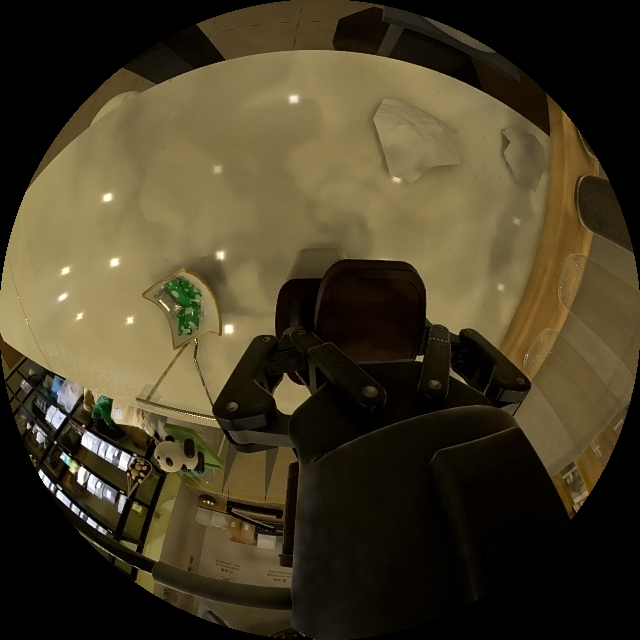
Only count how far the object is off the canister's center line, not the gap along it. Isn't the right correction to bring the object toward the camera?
No
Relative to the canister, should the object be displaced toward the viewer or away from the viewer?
Away from the viewer
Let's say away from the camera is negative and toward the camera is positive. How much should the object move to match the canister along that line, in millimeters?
-5.6 mm
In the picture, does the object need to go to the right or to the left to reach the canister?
It needs to go to the left.
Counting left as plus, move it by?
32.2 mm
